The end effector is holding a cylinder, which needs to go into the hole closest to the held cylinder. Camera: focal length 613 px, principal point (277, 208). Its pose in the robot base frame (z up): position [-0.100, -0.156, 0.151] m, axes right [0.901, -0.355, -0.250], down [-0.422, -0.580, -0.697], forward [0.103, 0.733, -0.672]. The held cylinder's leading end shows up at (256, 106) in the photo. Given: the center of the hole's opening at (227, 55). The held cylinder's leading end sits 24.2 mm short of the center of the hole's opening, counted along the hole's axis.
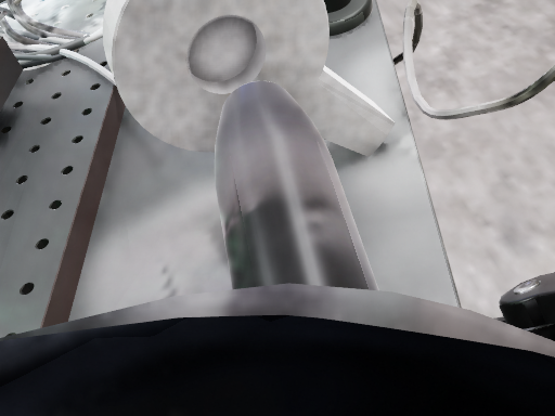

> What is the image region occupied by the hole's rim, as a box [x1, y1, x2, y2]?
[186, 15, 265, 93]
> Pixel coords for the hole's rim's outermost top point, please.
(225, 15)
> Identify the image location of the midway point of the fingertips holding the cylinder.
(329, 375)
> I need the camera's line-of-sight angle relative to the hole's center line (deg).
29°
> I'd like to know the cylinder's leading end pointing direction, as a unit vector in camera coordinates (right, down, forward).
[-0.18, -0.75, 0.64]
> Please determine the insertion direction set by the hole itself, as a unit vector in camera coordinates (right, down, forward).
[-0.36, -0.58, 0.73]
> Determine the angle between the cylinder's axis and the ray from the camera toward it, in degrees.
41°
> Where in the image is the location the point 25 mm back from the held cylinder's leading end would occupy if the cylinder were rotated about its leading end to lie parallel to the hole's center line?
(281, 141)
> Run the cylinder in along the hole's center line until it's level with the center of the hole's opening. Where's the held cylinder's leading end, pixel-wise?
(235, 78)
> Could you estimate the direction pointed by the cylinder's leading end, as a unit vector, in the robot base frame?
[0.22, 0.97, 0.14]
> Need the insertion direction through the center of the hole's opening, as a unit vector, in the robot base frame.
[0.00, 1.00, 0.00]
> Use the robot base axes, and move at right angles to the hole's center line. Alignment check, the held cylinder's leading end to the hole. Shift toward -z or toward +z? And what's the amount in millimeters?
+z, 10 mm
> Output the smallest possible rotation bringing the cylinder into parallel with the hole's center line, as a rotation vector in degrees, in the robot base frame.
[-8, 0, 13]
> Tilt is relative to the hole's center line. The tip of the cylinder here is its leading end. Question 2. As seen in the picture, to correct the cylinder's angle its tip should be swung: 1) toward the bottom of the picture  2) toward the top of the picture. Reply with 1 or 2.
1
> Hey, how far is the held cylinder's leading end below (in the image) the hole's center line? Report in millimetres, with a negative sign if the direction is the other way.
10
